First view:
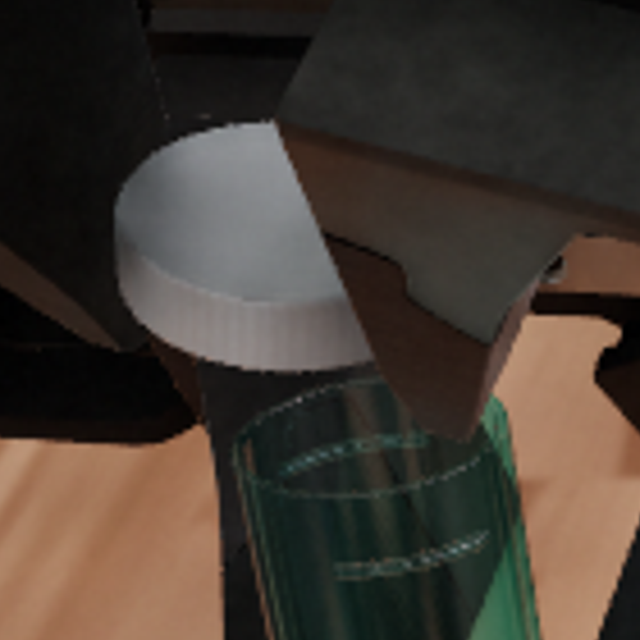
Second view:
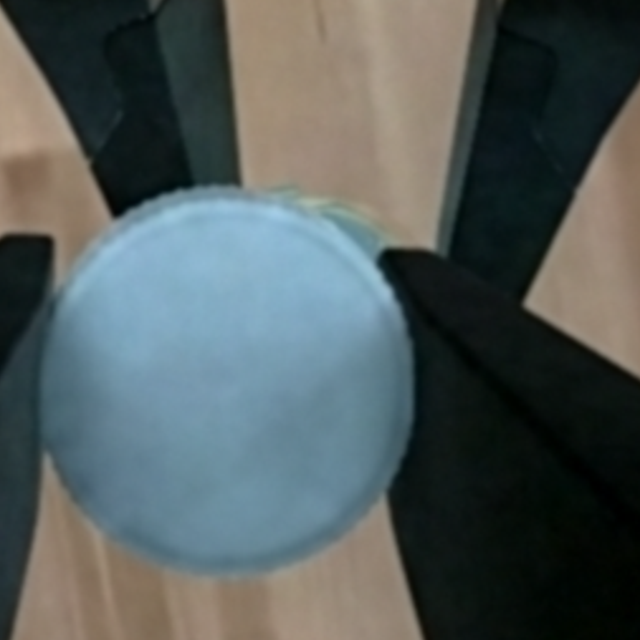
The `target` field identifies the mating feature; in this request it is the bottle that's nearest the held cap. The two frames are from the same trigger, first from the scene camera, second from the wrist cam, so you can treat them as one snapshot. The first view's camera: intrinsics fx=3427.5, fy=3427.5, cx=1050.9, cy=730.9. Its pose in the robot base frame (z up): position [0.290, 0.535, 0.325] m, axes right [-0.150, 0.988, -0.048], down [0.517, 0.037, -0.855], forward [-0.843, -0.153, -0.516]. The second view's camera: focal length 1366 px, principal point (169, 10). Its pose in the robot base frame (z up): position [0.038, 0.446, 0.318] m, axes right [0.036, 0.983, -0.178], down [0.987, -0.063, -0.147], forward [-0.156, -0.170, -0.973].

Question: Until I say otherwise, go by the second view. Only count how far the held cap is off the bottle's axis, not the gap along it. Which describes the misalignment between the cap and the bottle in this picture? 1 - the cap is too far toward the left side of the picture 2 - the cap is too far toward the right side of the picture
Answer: 1
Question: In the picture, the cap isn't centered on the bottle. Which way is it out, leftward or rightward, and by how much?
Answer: Leftward, 4 mm
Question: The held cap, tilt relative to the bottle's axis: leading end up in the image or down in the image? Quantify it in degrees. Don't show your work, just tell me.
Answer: Up, 8.0°
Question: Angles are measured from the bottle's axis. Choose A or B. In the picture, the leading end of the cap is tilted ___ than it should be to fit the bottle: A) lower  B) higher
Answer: B
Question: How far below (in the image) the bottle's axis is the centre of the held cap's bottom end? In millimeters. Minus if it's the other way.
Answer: 1
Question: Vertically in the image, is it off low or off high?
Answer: Low
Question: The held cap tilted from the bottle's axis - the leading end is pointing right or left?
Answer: Left
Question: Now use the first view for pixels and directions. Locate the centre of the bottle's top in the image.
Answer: (369, 432)
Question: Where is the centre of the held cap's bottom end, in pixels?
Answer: (287, 277)
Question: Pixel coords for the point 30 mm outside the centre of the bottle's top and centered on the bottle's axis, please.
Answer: (311, 85)
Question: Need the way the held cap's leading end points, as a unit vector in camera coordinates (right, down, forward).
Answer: [-0.13, 0.74, 0.65]
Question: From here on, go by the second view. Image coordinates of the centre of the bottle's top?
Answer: (297, 335)
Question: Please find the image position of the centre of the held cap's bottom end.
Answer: (221, 365)
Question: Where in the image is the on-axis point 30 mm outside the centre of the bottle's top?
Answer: (255, 377)
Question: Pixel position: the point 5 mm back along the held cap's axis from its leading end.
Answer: (226, 383)
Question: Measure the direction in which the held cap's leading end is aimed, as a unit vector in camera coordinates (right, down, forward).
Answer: [-0.03, 0.01, 1.00]
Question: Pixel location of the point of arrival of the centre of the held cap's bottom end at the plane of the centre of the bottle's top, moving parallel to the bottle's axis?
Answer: (245, 346)
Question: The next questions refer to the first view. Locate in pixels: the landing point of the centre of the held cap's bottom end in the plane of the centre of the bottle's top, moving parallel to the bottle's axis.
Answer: (315, 435)
